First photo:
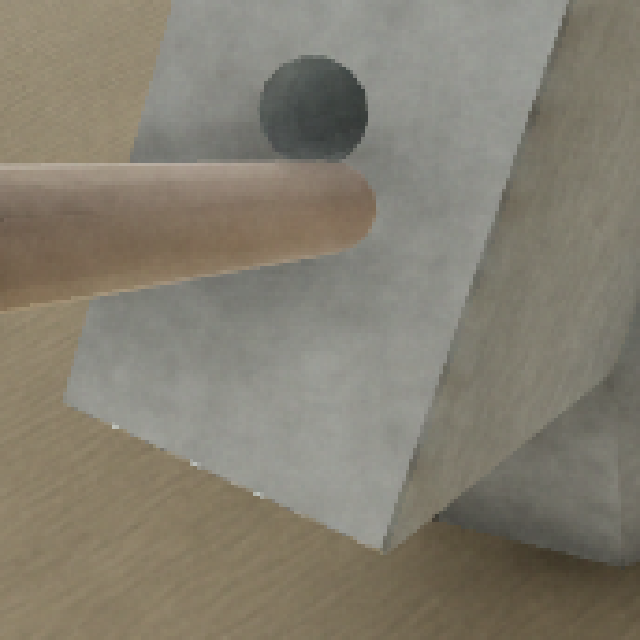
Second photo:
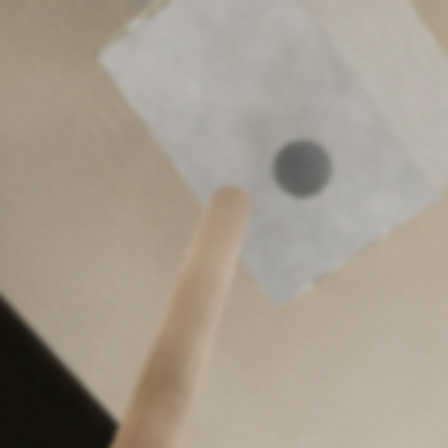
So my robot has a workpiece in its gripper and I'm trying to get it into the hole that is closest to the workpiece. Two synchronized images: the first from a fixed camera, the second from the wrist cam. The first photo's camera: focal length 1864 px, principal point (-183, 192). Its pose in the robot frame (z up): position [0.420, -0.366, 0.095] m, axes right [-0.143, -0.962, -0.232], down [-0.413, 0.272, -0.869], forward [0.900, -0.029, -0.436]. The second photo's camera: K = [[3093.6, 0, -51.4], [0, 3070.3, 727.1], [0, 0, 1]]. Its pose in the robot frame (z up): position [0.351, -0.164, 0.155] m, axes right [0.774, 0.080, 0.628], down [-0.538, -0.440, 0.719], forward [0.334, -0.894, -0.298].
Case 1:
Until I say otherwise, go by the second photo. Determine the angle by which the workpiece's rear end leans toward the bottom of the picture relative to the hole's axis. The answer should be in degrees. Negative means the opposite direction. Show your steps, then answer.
Leading end at (230, 203)
50 mm back along its center line: (164, 398)
If it were straight, that would be at (123, 342)
The difference has a component of 54.1 px toward the bottom of the picture
At about 12.75 px/mm, that's 54.1 / 12.75 = 4.2 mm
Its rear end leans asin(4.2 / 50) = 5° that way, so its leading end points toward the top of the picture
Answer: 5
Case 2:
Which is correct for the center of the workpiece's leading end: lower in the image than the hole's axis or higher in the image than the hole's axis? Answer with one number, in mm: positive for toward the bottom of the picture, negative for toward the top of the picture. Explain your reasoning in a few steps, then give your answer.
Leading end at (230, 203), hole at (302, 168)
Gap along the axis ≈ 8.4 mm
Pushed straight in, it lands at (245, 184)
Its miss has a component of 18.2 px toward the bottom of the picture
Scale that way ≈ 10.73 px/mm
Offset = 18.2 / 10.73 = 1.7 mm
Answer: 1.7
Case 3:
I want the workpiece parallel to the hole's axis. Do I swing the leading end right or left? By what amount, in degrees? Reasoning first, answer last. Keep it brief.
Leading end at (230, 203)
50 mm back along its center line: (164, 398)
If it were straight, that would be at (123, 342)
The difference has a component of 41.6 px right
At about 13.05 px/mm, that's 41.6 / 13.05 = 3.2 mm
Its rear end leans asin(3.2 / 50) = 4° that way, so its leading end points left
Answer: right, 4°
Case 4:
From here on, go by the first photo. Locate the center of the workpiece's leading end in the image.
(337, 206)
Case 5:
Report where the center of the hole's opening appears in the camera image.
(312, 111)
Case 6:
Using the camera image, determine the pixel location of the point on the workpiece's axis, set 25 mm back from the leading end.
(78, 231)
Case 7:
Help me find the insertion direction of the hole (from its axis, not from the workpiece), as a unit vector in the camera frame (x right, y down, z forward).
[0.59, -0.12, 0.80]
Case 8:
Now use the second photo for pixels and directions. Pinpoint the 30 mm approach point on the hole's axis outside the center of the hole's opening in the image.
(251, 241)
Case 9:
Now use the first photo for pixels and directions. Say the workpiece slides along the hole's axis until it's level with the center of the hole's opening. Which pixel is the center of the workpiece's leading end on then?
(402, 183)
